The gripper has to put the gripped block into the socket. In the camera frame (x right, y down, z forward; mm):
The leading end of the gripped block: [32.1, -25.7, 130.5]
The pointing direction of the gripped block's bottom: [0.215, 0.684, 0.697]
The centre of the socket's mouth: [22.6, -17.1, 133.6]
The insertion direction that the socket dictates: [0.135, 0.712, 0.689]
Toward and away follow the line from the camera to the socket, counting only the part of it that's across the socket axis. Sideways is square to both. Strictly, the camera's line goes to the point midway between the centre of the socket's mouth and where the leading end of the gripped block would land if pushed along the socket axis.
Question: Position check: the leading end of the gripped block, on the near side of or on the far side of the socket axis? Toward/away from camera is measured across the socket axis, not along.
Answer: far side
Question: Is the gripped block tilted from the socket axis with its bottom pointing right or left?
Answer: right
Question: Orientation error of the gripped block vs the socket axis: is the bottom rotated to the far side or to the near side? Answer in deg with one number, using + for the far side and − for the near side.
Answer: +2
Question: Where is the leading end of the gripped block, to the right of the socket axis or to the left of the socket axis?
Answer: right
